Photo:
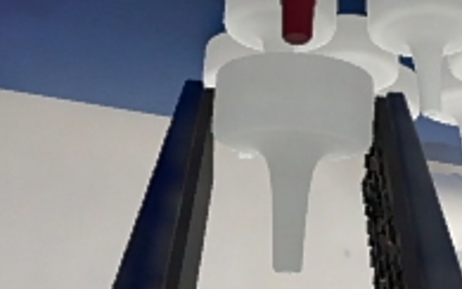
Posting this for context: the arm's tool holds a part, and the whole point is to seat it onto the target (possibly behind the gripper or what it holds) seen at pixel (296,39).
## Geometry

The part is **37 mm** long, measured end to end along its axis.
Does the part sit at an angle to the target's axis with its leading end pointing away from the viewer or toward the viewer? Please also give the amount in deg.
toward, 6°
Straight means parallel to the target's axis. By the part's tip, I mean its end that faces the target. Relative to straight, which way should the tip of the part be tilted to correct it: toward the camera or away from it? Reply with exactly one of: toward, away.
away
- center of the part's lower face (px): (294, 79)
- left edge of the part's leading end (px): (216, 75)
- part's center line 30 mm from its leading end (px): (288, 230)
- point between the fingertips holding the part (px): (291, 137)
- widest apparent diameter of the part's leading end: 157 px
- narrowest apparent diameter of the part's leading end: 50 px
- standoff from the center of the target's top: 10 mm
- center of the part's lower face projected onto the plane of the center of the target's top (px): (296, 39)
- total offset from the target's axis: 0 mm
